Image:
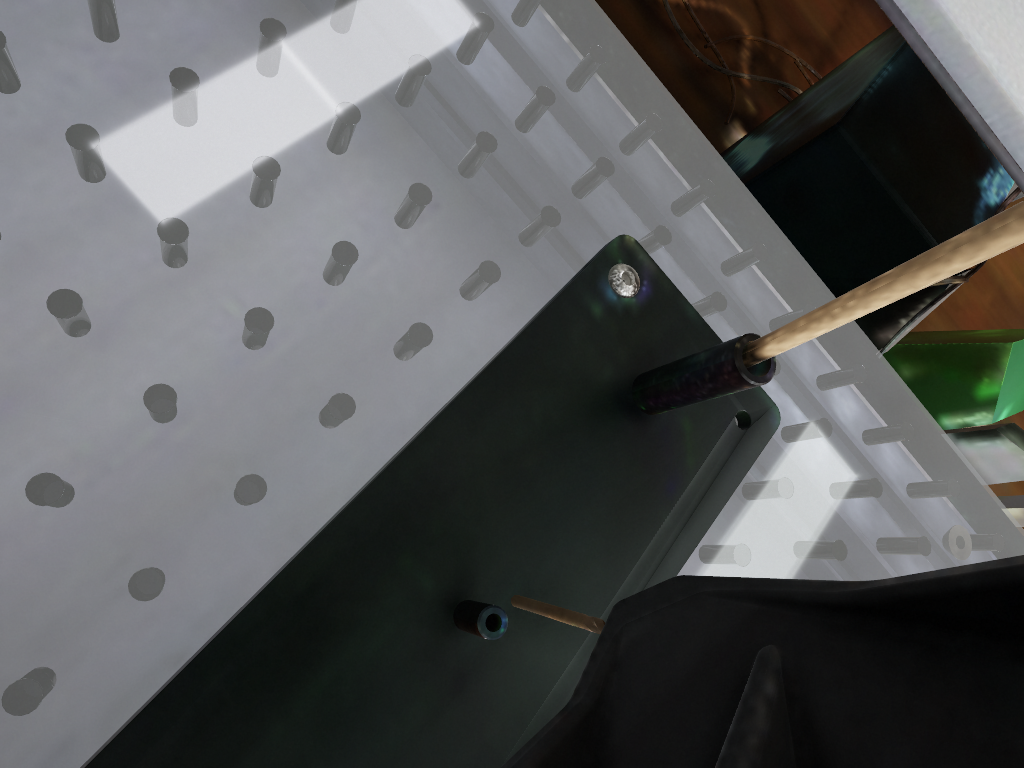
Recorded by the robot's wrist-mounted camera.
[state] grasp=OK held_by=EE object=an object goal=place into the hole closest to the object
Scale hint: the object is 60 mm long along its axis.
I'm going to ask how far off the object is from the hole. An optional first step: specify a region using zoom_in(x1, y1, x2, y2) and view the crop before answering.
zoom_in(470, 540, 600, 670)
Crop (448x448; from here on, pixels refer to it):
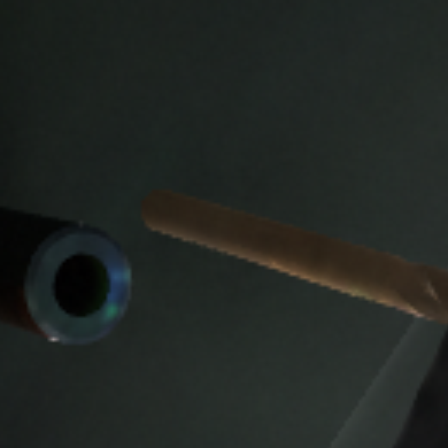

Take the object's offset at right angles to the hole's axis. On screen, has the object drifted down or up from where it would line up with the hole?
Up

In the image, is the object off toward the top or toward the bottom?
Top

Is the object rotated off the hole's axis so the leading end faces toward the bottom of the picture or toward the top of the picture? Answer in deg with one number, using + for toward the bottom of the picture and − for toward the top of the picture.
-3

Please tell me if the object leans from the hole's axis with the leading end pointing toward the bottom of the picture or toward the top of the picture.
up

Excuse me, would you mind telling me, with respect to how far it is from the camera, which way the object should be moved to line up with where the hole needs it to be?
Nearer the camera

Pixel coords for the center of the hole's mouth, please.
[81, 285]

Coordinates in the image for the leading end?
[157, 208]

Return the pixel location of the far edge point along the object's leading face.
[175, 212]

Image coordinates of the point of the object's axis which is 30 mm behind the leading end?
[423, 291]

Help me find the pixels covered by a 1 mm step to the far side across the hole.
16.5

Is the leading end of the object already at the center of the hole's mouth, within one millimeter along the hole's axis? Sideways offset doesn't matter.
yes

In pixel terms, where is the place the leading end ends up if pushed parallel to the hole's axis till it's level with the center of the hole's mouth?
[155, 208]

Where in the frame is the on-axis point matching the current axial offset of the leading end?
[83, 286]
